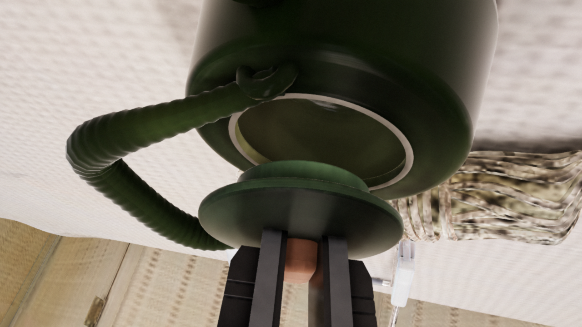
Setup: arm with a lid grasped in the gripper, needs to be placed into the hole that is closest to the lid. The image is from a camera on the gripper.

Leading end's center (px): [302, 192]
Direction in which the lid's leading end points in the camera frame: [0.08, -0.87, 0.49]
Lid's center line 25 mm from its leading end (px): [296, 271]
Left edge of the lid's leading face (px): [236, 185]
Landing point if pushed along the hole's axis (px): [308, 164]
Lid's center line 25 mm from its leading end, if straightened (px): [284, 270]
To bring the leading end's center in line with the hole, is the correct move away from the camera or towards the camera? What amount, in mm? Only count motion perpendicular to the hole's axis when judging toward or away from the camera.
Towards, 10 mm
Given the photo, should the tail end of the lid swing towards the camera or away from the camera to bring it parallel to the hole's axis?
Away
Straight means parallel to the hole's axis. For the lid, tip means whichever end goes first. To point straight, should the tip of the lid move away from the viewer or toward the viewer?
toward
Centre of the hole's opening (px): [317, 151]
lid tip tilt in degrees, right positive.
-8
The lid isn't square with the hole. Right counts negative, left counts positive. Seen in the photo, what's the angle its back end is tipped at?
-8°
